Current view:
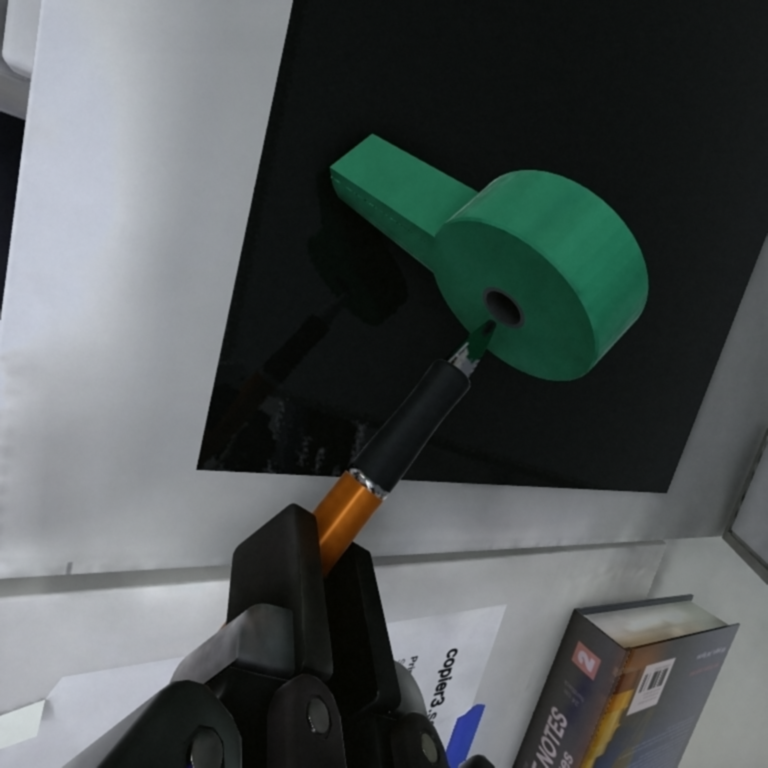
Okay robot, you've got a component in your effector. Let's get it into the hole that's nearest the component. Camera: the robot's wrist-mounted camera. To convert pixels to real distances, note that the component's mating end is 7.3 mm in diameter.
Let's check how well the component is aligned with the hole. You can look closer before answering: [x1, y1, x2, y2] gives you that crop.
[390, 270, 560, 440]
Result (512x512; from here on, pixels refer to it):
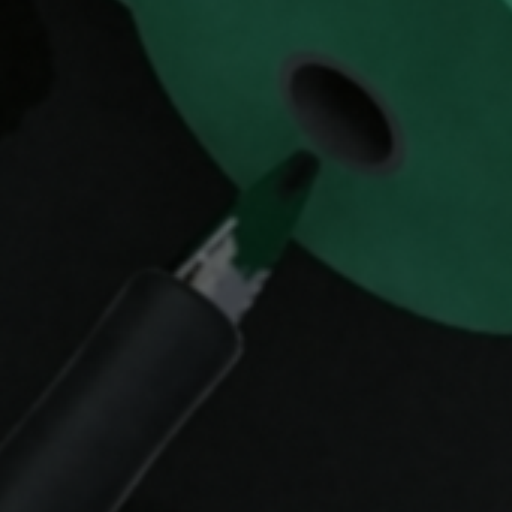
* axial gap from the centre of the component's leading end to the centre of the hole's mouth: 2.4 mm
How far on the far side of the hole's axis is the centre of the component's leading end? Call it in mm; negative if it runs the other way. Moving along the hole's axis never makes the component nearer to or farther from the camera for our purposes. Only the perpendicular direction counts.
5.0
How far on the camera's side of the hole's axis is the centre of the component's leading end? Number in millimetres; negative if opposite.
-5.0
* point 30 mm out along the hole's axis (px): (101, 347)
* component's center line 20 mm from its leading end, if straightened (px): (158, 305)
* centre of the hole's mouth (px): (340, 115)
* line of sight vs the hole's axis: 60.9°
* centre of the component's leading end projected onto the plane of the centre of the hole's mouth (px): (326, 141)
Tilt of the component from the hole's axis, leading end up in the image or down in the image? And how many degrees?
7.1° up
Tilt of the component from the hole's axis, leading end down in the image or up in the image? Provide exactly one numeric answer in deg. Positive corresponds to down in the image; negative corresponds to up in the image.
-7.1
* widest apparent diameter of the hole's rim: 127 px
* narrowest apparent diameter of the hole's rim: 65 px
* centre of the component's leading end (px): (309, 157)
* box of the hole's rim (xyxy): [290, 63, 392, 164]
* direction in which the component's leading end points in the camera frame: [0.62, -0.76, 0.17]
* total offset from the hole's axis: 5.0 mm
